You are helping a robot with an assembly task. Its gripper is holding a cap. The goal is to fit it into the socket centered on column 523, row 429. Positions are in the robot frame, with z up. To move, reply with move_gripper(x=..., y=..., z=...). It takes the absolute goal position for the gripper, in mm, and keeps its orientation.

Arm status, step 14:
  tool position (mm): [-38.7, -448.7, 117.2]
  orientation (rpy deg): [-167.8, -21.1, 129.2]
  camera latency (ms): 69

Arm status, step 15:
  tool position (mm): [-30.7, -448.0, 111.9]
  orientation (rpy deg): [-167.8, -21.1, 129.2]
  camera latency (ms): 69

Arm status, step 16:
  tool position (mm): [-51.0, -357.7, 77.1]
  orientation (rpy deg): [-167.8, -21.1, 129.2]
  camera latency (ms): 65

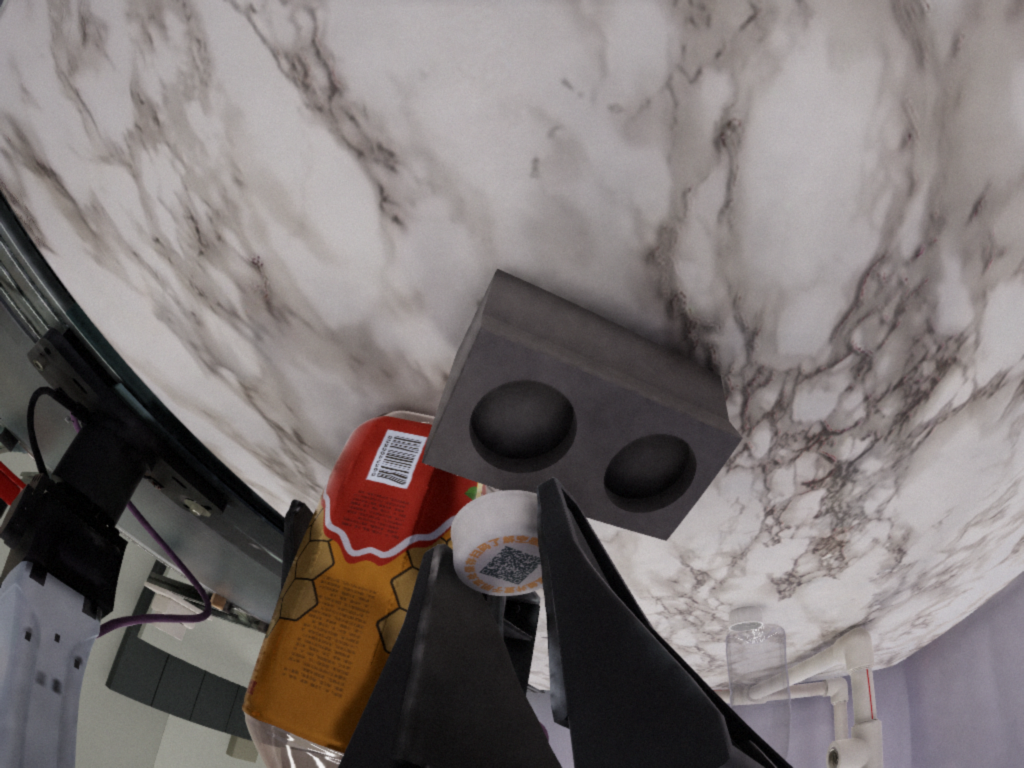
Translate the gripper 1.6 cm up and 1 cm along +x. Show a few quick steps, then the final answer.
Now at [-51.0, -357.7, 77.1]
Move by [10.0, 0.0, 16.0]
x: -51.0 + 10.0 = -41.0
y: -357.7 + 0.0 = -357.7
z: 77.1 + 16.0 = 93.1
=> move_gripper(x=-41.0, y=-357.7, z=93.1)
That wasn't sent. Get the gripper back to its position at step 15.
move_gripper(x=-30.7, y=-448.0, z=111.9)
